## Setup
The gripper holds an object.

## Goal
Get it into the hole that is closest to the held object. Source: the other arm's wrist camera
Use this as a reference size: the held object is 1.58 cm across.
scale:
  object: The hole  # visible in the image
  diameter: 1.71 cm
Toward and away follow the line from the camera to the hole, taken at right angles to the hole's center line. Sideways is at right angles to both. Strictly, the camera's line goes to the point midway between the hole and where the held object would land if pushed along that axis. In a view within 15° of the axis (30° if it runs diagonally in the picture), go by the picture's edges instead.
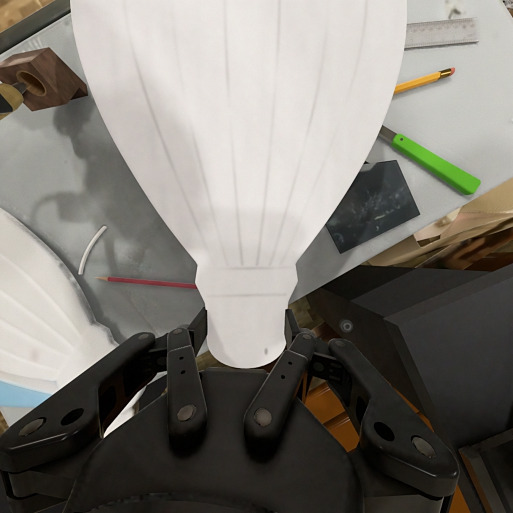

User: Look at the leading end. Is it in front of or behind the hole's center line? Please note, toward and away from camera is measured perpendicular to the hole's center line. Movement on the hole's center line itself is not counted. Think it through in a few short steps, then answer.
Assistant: Leading end at x=24, y=84, hole at x=31, y=83
Gap along the axis ≈ 5.5 mm
Pushed straight in, it lands at x=26, y=82
Its miss has a component of 2.2 px away from the viewer
Scale that way ≈ 0.84 px/mm
Offset = 2.2 / 0.84 = 2.6 mm
Final answer: Behind
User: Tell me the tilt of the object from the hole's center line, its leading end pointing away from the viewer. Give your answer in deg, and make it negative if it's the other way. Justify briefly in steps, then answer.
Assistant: Leading end at x=24, y=84
20 mm back along its center line: x=11, y=93
If it were straight, that would be at x=14, y=92
The difference has a component of 2.3 px away from the viewer
At about 0.88 px/mm, that's 2.3 / 0.88 = 2.6 mm
Its tail end leans asin(2.6 / 20) = 7° that way, so its leading end points toward the viewer
Final answer: -7
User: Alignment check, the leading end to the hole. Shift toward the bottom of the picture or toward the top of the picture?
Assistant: Down
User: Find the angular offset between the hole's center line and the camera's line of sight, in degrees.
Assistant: 34
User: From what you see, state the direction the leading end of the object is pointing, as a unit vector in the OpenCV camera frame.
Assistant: [-0.07, -0.88, 0.47]
